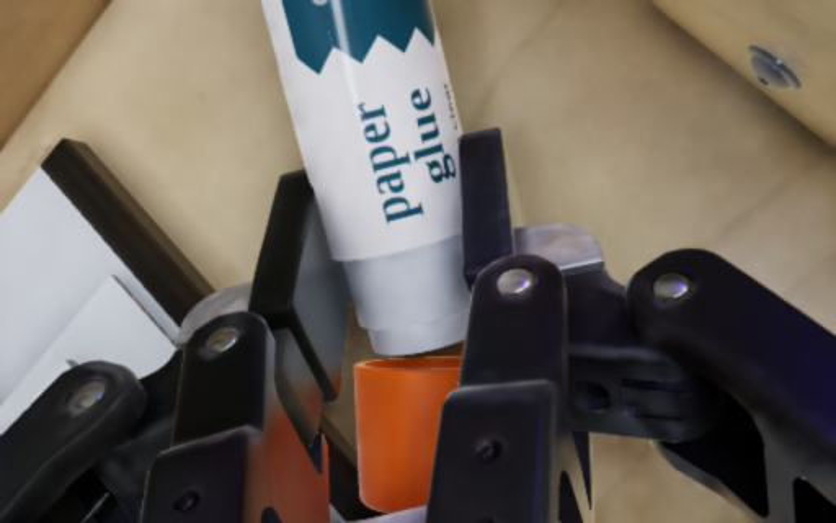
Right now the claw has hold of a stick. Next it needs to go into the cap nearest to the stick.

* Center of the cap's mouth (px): [432, 362]
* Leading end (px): [431, 333]
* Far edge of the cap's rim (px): [432, 357]
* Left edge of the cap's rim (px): [363, 363]
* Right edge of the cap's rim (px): [500, 361]
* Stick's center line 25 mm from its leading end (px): [395, 193]
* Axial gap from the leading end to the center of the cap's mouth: 5.3 mm
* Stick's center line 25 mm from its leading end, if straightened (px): [428, 189]
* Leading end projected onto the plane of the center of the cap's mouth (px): [431, 364]
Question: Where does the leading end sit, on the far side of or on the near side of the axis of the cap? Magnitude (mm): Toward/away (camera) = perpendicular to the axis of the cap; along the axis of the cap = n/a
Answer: Can't tell exactly from this view: probably between 13.0 mm to the near side and 2.0 mm to the far side. I'd look again from closer, or from another side.
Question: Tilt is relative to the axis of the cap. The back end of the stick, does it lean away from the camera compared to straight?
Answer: No
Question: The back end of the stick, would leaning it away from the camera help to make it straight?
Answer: Yes
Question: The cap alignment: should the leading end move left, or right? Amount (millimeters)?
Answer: 0.1 mm right
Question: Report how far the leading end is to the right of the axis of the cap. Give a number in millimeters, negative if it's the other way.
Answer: -0.1
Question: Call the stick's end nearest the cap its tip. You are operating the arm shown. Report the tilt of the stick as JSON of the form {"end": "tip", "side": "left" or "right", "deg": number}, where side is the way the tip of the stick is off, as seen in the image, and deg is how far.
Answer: {"end": "tip", "side": "right", "deg": 13}
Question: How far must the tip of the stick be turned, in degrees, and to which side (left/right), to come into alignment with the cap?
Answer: 13 degrees, left
